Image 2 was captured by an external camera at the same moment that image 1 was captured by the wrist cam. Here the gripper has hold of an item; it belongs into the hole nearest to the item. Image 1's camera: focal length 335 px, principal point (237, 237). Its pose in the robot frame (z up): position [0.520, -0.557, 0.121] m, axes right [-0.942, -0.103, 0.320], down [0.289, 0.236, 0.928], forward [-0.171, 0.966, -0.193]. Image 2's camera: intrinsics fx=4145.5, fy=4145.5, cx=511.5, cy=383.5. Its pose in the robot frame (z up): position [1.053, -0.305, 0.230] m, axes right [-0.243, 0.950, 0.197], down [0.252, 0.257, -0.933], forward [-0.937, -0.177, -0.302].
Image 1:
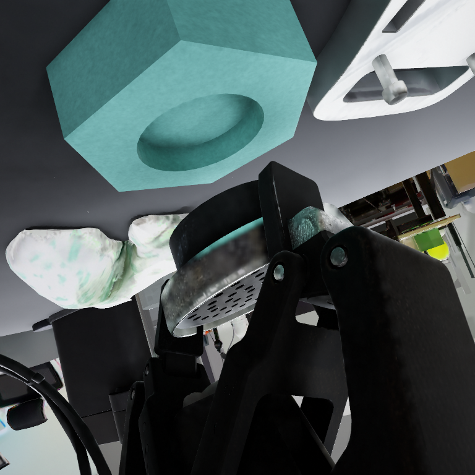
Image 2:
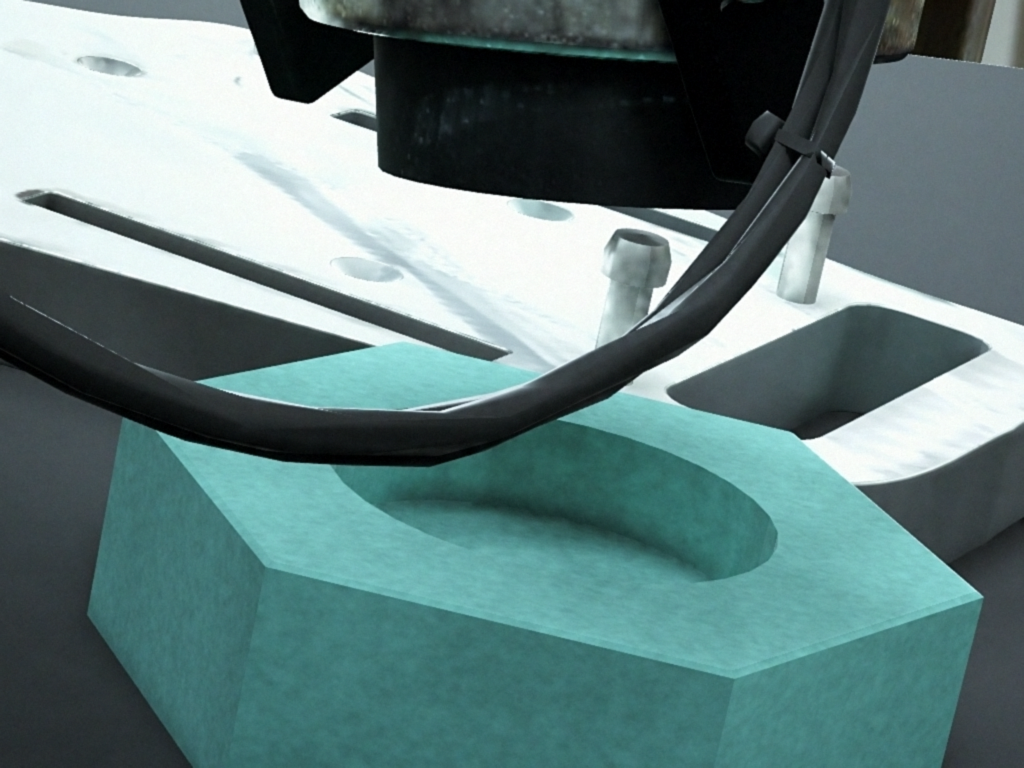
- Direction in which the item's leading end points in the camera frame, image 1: [-0.45, -0.83, 0.33]
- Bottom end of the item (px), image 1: (230, 220)
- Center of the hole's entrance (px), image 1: (202, 138)
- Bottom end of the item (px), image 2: (595, 183)
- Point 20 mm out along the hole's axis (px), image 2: (580, 362)
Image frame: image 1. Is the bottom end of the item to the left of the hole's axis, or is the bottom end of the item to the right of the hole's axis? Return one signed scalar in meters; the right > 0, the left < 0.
-0.0002
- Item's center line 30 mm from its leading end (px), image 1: (259, 275)
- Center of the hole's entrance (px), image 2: (552, 491)
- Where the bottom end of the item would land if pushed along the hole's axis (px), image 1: (200, 135)
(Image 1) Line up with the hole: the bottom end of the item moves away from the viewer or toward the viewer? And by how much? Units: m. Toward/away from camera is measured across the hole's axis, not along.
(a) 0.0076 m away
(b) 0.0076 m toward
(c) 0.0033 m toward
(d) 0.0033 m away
d
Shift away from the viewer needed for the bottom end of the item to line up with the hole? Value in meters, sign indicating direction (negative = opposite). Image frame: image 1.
0.0033
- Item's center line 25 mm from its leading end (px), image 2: (607, 6)
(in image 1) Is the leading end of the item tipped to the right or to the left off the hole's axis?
Left
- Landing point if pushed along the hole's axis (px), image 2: (530, 486)
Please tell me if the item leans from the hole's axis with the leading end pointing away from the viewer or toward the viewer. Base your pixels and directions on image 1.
Away
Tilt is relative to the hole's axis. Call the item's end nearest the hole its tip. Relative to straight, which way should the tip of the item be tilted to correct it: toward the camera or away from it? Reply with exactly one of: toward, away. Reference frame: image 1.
toward
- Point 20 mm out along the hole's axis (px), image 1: (214, 173)
